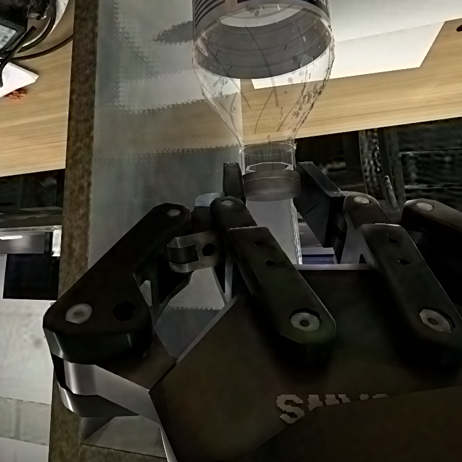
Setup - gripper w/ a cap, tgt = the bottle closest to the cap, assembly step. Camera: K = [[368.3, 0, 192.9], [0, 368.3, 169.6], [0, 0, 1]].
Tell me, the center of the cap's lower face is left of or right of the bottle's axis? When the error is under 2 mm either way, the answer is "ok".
ok

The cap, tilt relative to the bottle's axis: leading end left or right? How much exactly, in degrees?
Left, 0.9 degrees
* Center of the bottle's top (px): (268, 167)
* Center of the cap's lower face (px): (269, 176)
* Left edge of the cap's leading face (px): (239, 178)
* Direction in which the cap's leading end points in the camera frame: [-0.03, -0.97, 0.24]
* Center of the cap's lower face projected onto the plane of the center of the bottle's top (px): (268, 166)
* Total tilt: 1.1 degrees
